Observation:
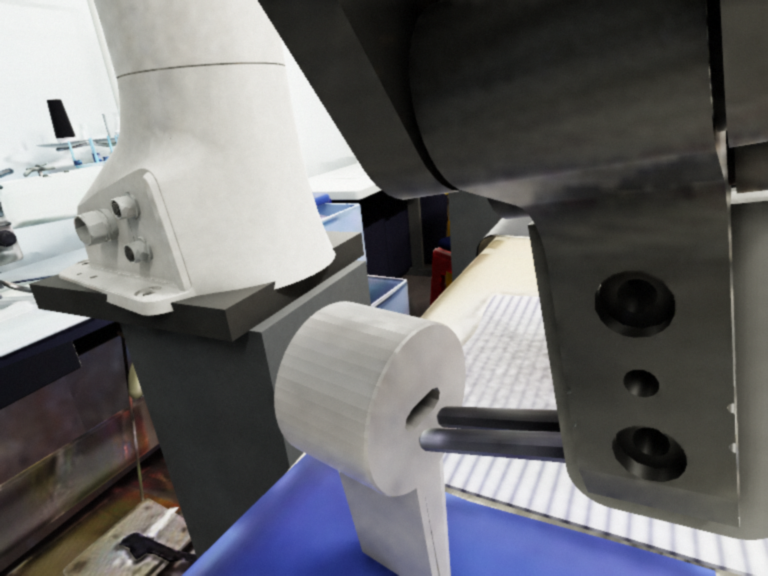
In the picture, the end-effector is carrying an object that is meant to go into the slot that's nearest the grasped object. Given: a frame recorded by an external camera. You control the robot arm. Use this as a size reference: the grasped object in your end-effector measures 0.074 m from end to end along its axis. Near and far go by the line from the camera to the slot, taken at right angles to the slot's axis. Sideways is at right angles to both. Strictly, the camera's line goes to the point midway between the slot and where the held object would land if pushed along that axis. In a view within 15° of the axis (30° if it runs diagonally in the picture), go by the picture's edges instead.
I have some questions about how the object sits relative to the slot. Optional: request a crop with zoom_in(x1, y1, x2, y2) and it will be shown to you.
zoom_in(350, 310, 600, 560)
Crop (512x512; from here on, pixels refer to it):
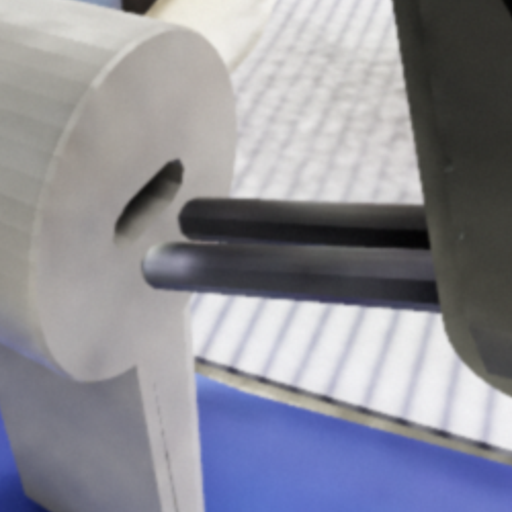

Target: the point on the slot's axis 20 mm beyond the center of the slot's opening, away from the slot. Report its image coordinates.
x=333, y=270

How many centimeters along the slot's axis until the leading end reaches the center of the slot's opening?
0.47 cm

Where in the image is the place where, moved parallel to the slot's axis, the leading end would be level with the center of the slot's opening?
x=126, y=224

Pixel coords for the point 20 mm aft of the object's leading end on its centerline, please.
x=356, y=253

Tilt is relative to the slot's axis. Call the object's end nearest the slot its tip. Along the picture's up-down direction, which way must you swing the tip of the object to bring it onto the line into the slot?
Upward

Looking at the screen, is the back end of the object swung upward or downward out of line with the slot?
upward

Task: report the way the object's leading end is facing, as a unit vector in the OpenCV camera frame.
[-0.73, 0.14, 0.67]

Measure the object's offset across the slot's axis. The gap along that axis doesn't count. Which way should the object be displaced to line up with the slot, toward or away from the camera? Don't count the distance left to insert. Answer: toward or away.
away

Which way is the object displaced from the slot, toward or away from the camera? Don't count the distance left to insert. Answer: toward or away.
toward

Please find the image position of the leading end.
x=165, y=240

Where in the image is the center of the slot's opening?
x=150, y=202

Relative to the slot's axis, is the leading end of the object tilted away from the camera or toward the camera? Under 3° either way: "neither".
away
